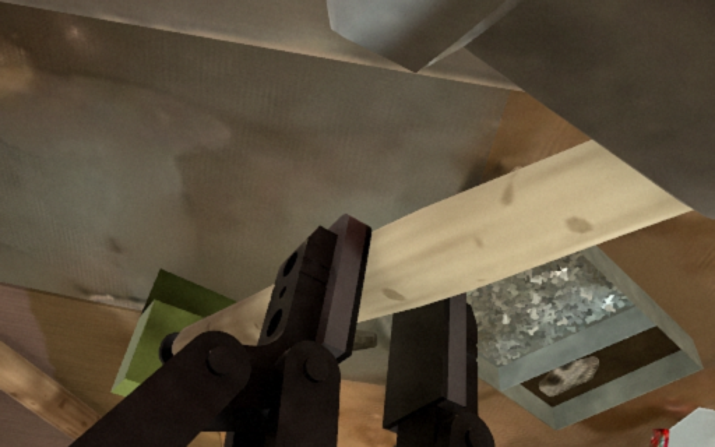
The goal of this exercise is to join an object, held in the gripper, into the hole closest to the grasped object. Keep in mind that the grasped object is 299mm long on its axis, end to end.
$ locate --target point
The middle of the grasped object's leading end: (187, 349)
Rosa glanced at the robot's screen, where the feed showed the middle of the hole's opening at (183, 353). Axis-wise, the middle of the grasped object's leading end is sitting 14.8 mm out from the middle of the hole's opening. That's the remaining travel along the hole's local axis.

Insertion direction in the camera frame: [-0.48, 0.37, 0.80]
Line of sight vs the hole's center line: 19°
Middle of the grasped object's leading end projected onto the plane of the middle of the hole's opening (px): (180, 355)
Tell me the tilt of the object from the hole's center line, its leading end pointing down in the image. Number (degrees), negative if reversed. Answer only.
-7
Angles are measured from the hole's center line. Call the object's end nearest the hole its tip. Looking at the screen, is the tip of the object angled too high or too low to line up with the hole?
Too high
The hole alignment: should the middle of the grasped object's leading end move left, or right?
Right
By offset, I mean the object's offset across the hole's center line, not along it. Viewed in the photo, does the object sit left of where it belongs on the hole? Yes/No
Yes
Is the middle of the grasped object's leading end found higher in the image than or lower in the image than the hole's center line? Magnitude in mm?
Lower, 1.2 mm
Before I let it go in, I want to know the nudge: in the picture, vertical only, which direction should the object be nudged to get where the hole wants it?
Up
